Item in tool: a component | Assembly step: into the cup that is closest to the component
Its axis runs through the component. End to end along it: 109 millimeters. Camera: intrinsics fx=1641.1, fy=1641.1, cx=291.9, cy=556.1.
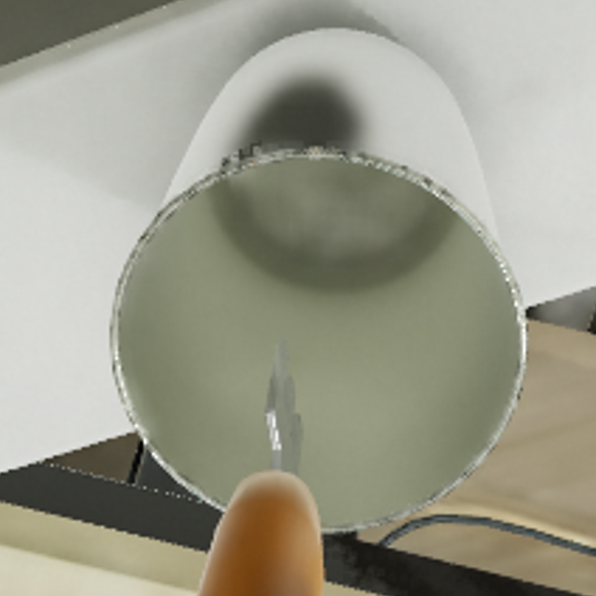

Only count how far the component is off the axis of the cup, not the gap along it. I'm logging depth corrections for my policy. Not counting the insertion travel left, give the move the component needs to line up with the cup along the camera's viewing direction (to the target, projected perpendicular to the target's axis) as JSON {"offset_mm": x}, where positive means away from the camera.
{"offset_mm": 5.0}
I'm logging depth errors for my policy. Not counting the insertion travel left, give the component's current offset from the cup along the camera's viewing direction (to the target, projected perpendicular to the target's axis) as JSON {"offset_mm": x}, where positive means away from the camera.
{"offset_mm": -5.0}
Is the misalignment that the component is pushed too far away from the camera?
No
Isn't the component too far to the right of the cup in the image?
No
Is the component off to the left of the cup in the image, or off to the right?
It's off to the left.
